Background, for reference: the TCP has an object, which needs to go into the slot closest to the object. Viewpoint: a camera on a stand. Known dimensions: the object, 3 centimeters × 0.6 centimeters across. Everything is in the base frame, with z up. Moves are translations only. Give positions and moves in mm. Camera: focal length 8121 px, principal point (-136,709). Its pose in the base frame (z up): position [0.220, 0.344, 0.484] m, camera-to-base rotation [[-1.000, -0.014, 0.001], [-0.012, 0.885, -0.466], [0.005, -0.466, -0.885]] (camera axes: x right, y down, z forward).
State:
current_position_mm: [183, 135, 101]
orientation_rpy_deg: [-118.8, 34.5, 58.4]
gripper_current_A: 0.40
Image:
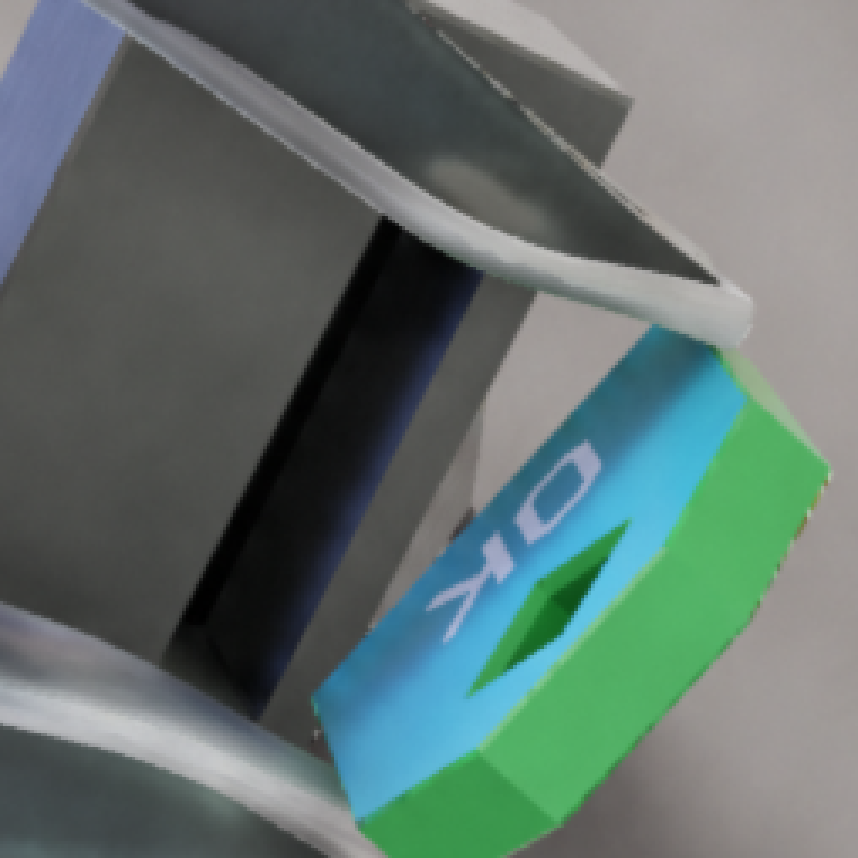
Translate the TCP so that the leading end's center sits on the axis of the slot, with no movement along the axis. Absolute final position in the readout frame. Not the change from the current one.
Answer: [190, 137, 100]

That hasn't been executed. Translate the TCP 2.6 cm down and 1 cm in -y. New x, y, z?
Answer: [183, 125, 75]
